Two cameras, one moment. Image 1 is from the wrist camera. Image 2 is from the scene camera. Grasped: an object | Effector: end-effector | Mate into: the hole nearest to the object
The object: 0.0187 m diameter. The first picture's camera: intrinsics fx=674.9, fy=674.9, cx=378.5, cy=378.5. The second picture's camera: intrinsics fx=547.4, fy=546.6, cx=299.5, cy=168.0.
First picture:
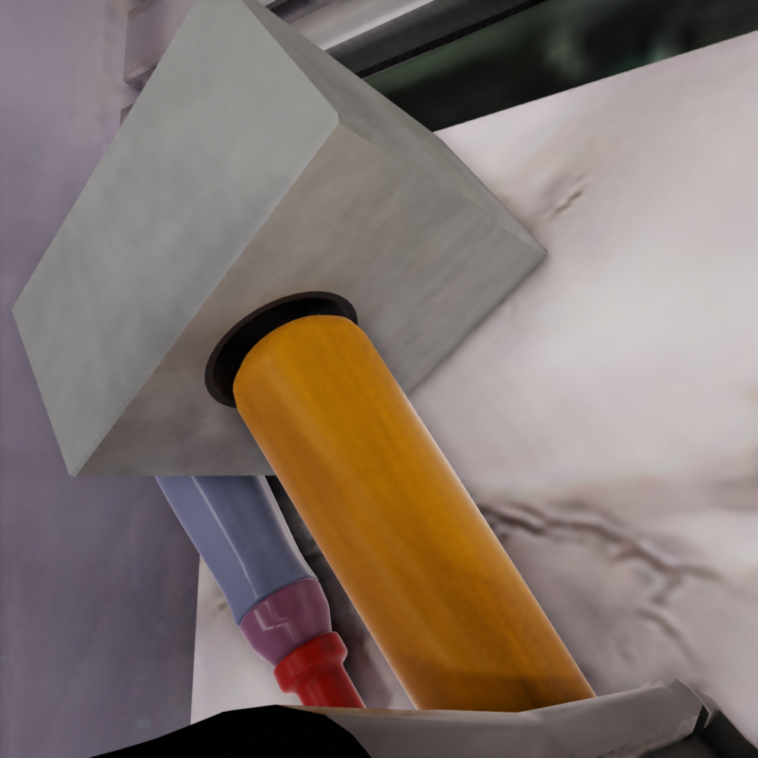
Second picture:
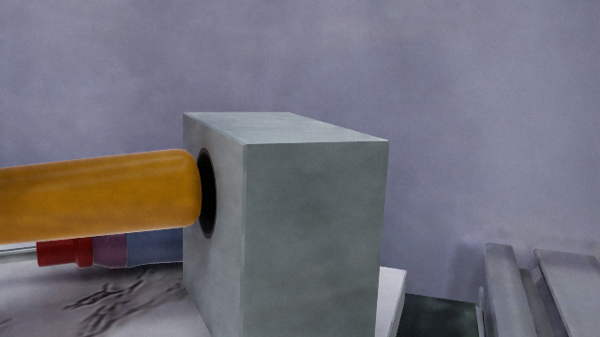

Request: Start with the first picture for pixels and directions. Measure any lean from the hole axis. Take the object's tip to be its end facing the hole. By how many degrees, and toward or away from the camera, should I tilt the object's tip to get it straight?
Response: 4 degrees, away from the camera.

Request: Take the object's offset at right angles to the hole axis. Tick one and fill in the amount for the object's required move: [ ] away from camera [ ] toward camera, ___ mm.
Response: Away from camera, 3.4 mm

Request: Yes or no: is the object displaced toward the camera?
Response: Yes

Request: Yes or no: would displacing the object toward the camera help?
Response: No
